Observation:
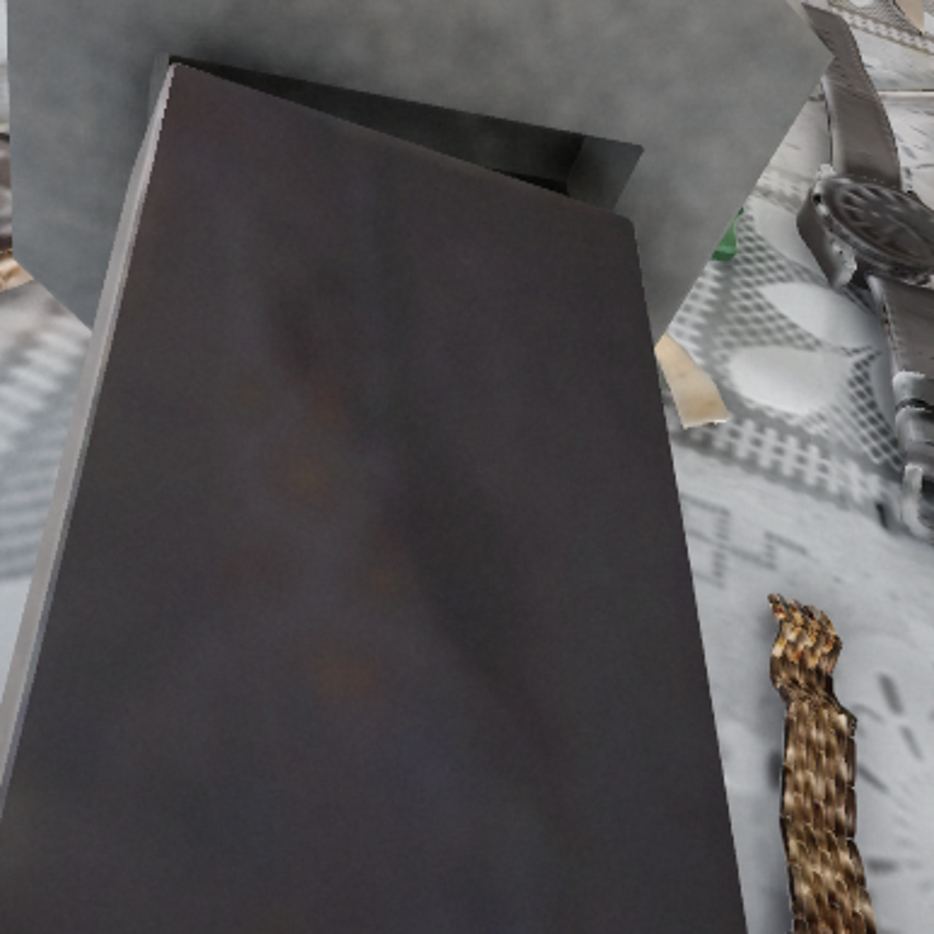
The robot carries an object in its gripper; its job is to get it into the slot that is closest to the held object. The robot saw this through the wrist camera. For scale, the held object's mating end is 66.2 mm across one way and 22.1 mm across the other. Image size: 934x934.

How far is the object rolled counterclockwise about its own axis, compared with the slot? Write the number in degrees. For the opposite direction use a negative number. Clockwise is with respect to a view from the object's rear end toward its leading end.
-11
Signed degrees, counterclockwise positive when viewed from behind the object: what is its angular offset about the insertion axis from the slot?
-11
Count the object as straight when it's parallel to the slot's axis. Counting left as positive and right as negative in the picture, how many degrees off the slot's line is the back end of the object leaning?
3°
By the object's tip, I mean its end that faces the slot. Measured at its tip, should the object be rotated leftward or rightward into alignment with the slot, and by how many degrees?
Leftward, 3°
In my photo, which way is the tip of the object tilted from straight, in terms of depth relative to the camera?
Toward the camera
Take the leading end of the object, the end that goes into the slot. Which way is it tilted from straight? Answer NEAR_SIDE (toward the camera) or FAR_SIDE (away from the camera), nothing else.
NEAR_SIDE
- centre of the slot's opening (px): [388, 168]
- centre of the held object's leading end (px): [386, 193]
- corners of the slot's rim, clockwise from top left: [152, 51], [645, 146], [584, 267], [140, 190]
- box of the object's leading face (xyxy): [132, 57, 635, 297]
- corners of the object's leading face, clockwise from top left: [172, 57], [635, 216], [550, 297], [132, 168]
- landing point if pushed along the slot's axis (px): [386, 169]
